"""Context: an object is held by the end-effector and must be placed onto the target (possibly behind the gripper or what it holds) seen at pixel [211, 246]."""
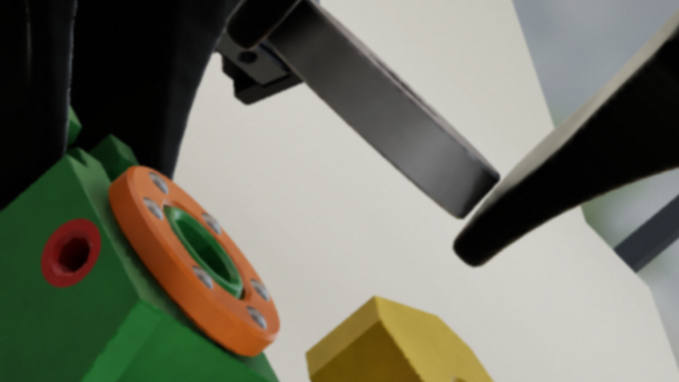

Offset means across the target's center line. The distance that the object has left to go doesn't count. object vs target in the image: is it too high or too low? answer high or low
low
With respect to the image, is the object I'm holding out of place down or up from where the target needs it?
down
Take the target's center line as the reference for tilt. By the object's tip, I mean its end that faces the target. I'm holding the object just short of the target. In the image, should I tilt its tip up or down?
Up
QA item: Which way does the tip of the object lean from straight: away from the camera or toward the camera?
The tip leans 7.9° toward the camera.
